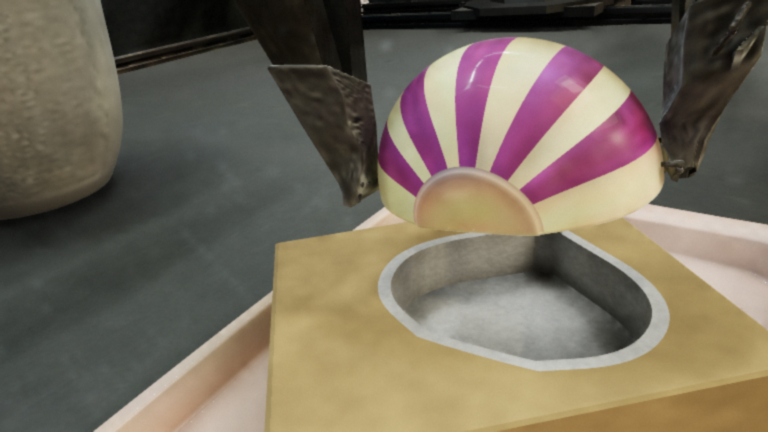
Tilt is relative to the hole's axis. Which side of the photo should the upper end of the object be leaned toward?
The right.
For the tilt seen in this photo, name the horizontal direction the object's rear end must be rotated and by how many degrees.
Right, 6.6°
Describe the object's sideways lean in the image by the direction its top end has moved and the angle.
Left, 6.6°
